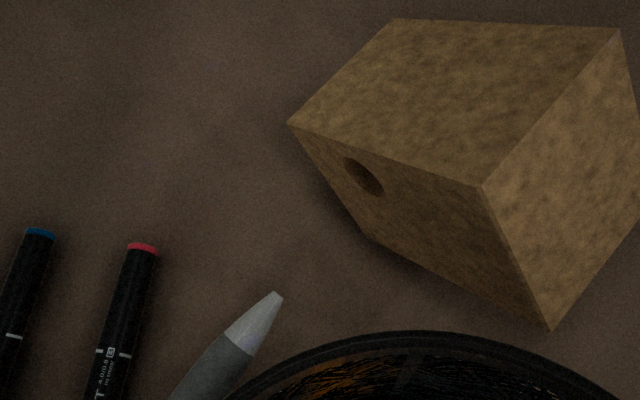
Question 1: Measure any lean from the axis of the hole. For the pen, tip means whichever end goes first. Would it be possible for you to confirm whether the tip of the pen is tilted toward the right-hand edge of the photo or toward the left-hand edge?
It is tilted toward the left-hand edge.
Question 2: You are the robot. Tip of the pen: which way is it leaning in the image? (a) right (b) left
b
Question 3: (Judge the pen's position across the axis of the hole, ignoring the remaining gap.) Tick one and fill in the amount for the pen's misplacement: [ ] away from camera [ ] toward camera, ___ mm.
Away from camera, 8.3 mm
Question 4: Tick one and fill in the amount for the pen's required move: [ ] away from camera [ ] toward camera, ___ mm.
Toward camera, 8.3 mm
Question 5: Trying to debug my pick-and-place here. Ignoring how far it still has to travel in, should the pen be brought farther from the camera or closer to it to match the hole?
Closer
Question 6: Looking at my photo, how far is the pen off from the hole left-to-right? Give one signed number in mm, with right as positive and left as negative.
+4.7 mm
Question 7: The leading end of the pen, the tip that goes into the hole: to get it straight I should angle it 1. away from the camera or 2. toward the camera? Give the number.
1
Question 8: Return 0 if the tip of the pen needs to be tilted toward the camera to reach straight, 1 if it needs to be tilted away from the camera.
1
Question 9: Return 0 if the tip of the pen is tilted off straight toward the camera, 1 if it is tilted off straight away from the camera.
0
